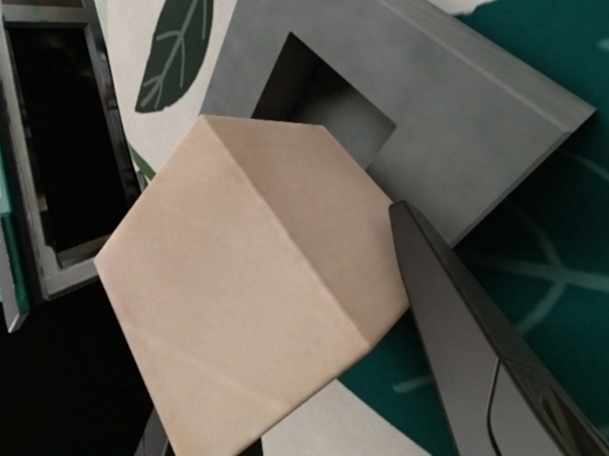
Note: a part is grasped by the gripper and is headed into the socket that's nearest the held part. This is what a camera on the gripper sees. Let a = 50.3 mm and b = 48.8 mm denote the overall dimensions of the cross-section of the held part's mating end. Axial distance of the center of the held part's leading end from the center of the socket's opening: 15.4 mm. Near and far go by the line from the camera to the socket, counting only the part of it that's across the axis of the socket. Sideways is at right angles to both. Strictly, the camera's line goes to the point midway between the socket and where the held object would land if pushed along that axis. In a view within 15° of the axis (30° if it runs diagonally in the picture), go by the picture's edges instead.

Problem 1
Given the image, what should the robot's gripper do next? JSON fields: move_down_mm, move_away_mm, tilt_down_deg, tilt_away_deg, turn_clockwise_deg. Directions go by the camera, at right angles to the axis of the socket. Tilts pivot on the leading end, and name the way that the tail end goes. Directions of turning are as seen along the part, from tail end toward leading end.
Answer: {"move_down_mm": -34.3, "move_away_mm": 4.0, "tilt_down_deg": 6, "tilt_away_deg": 15, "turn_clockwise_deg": -3}
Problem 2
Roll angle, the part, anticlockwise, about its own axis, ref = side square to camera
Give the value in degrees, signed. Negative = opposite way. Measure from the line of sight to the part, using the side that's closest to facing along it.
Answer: 18
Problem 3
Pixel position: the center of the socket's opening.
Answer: (306, 130)
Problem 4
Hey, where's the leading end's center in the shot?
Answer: (324, 240)
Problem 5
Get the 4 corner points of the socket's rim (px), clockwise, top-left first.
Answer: (288, 29), (397, 125), (323, 230), (243, 133)
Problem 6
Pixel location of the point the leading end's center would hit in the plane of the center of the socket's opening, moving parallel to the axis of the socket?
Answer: (354, 222)
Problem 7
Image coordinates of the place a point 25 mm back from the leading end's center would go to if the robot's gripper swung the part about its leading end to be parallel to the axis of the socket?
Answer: (260, 278)
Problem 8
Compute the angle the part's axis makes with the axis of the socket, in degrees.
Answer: 17
